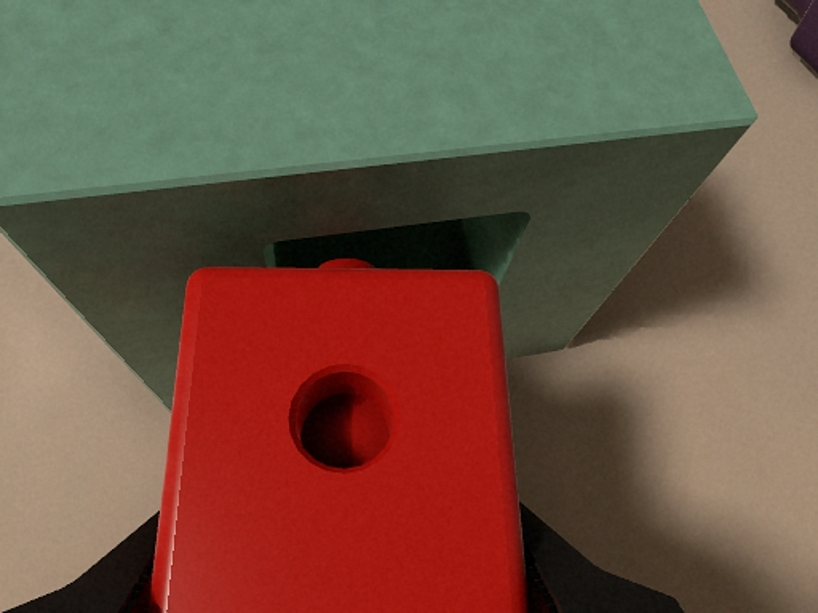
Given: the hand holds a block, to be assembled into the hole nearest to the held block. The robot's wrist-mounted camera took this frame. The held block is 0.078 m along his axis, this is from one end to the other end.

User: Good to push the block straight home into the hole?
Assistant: No. Tilt the block's tail end 9 deg right, pivoting on its leading end. Move the block 6.2 mm right and 11.9 mm farther from the camera. Then slide it straight in.
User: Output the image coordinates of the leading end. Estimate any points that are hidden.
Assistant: (347, 266)
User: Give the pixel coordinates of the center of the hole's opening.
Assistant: (393, 287)
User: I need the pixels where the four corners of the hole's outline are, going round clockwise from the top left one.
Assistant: (260, 243), (534, 209), (483, 317), (286, 347)
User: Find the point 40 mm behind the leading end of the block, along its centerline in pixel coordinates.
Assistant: (344, 574)
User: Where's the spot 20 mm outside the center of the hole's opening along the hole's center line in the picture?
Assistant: (418, 408)
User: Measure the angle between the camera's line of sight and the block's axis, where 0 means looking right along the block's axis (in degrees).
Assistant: 63 deg
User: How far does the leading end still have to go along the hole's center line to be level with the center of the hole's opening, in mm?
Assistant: 1.1 mm
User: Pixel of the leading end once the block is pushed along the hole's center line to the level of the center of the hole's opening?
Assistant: (346, 260)
